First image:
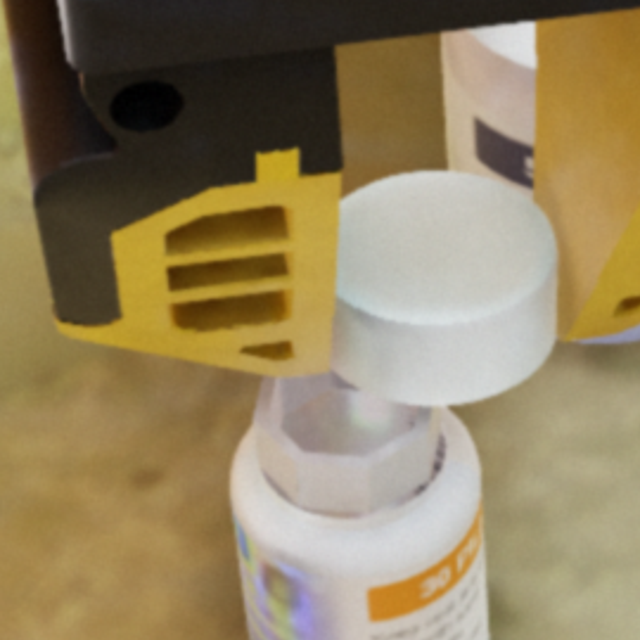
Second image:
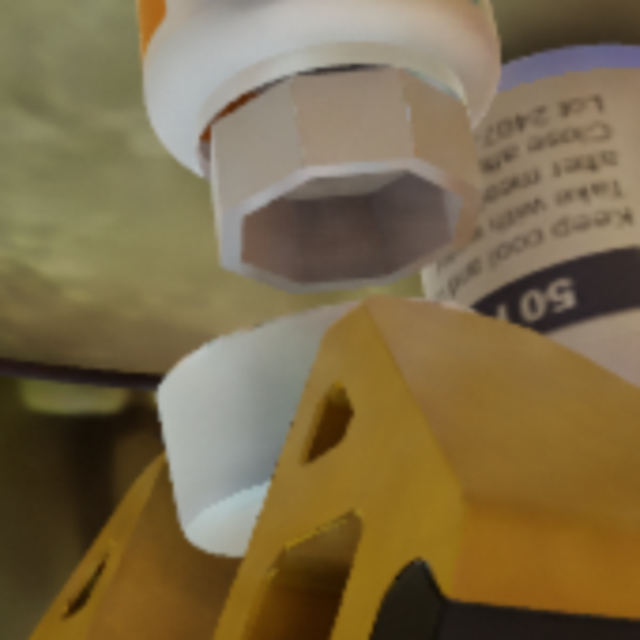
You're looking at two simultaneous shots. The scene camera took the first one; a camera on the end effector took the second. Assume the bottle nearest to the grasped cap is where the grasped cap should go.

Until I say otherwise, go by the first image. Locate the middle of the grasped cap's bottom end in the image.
[435, 329]
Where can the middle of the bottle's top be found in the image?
[347, 399]
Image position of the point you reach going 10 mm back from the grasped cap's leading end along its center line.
[434, 250]
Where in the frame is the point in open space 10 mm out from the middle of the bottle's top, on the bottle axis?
[341, 331]
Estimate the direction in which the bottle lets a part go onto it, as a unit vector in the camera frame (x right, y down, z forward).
[0.09, 0.64, 0.76]
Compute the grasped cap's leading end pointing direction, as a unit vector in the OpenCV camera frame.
[0.05, 0.73, 0.68]
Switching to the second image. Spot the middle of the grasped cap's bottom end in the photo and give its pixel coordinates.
[322, 362]
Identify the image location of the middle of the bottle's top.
[348, 231]
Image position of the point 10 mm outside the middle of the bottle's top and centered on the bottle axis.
[369, 363]
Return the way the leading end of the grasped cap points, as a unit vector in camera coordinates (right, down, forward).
[-0.21, -0.82, 0.53]
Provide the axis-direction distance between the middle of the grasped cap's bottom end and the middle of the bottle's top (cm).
0.5 cm
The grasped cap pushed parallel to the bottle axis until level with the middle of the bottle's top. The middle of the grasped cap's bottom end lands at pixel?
[313, 299]
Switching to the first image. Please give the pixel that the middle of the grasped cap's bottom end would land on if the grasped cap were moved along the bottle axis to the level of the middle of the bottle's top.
[437, 363]
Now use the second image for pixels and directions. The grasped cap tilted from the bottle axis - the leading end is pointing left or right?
left
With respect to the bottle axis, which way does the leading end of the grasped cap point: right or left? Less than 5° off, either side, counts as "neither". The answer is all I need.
neither
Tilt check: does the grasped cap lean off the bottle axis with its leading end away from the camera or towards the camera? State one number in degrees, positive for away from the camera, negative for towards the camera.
-6
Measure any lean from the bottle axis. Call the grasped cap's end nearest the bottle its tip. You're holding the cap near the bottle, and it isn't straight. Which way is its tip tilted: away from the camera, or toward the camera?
toward
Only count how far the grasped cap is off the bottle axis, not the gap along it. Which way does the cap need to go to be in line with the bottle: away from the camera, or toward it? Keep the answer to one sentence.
It needs to go toward the camera.
